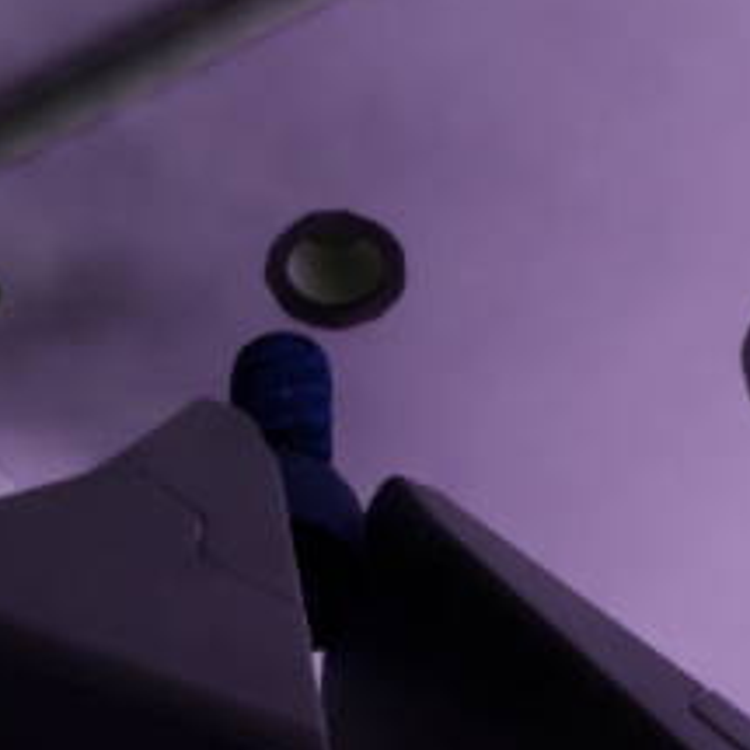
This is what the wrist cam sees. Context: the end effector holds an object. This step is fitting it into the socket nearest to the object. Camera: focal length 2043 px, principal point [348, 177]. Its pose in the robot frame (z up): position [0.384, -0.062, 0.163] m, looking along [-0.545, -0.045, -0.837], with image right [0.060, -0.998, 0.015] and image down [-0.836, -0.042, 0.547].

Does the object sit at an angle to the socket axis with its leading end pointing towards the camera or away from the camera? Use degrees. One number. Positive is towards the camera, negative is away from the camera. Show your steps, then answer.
Leading end at [281, 373]
10 mm back along its center line: [279, 442]
If it were straight, that would be at [280, 453]
The difference has a component of 10.6 px towards the camera
At about 9.76 px/mm, that's 10.6 / 9.76 = 1.1 mm
Its tail end leans asin(1.1 / 10) = 6° that way, so its leading end points away from the camera
So: -6
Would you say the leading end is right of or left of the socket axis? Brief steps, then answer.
Leading end at [281, 373], socket at [336, 271]
Gap along the axis ≈ 15.3 mm
Pushed straight in, it lands at [283, 265]
Its miss has a component of 52.4 px left
Scale that way ≈ 11.24 px/mm
Offset = 52.4 / 11.24 = 4.7 mm
So: left
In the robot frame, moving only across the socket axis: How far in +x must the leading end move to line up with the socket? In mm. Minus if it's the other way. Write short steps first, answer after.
Move right ≈ 4.7 mm, along [0.05, -1.00, 0.00]
Move away from the camera ≈ 0.6 mm, along [-1.00, -0.05, 0.00]
x: 4.7 × 0.05 + 0.6 × -1.0 = -0.4 mm
So: -0.4
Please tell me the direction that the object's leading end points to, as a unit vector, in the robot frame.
[-0.11, -0.01, -0.99]
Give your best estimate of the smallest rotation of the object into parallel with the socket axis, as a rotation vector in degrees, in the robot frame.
[1, -6, 0]
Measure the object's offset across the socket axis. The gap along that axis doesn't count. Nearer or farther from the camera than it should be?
nearer
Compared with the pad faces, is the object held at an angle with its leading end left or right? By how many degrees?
0°
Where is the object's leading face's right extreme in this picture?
[332, 374]
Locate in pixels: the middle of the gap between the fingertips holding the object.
[307, 487]
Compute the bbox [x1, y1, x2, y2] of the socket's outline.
[287, 230, 386, 311]
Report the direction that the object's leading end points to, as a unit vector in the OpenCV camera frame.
[-0.01, -0.45, 0.89]
